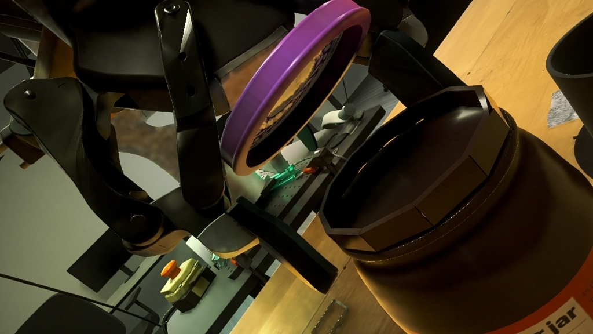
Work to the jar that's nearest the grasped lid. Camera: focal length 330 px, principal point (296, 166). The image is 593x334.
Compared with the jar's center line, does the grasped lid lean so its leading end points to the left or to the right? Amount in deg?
right, 7°
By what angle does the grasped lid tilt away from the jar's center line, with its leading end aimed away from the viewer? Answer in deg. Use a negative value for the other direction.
-17
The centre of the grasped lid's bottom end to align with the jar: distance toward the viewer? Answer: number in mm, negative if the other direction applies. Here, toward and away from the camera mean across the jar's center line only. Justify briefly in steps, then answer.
Leading end at (305, 102), jar at (391, 155)
Gap along the axis ≈ 28.0 mm
Pushed straight on, it lands at (359, 158)
Its miss has a component of 18.7 px away from the viewer
Scale that way ≈ 1.09 px/mm
Offset = 18.7 / 1.09 = 17.2 mm
Final answer: 17.2
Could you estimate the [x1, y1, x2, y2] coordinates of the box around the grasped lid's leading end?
[236, 9, 371, 177]
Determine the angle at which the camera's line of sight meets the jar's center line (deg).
68°
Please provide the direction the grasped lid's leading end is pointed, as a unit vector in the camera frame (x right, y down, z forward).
[0.75, 0.65, -0.09]
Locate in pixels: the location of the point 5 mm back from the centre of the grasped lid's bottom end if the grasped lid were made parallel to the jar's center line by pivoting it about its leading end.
(294, 91)
